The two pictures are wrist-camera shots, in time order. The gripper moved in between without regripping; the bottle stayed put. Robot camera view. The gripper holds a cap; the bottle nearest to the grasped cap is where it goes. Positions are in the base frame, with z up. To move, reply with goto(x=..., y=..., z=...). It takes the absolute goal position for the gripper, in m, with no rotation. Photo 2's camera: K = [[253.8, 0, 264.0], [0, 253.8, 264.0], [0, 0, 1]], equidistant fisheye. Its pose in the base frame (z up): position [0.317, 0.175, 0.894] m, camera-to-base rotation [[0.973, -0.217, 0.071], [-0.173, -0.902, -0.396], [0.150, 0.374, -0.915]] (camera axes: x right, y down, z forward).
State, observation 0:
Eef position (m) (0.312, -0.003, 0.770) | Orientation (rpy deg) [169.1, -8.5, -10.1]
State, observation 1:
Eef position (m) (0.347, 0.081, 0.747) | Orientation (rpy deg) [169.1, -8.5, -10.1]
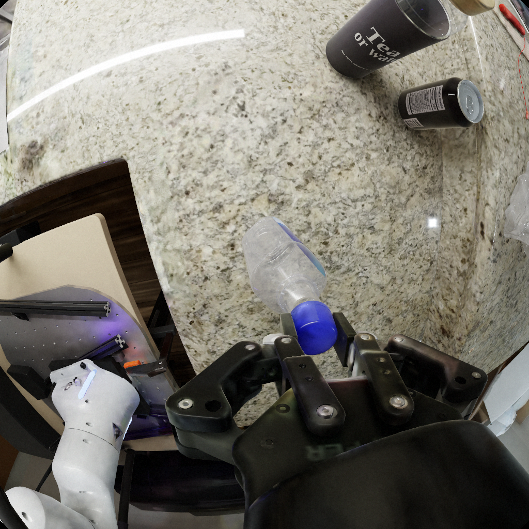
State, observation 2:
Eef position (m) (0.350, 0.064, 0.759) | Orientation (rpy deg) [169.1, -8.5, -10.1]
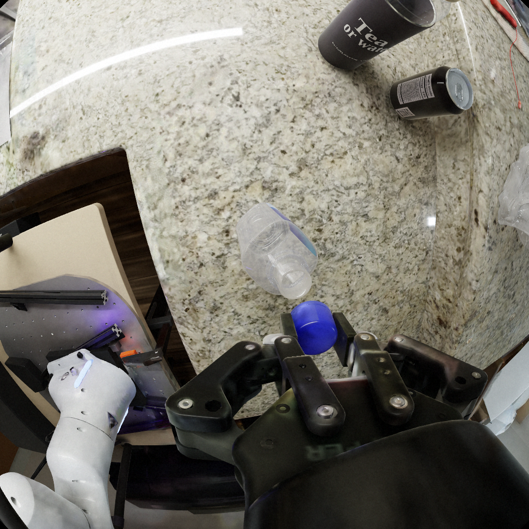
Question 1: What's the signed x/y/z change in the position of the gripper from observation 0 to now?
(0.038, 0.067, -0.011)

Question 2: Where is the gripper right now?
(0.350, 0.064, 0.759)

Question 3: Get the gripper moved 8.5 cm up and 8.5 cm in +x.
goto(x=0.435, y=0.064, z=0.844)
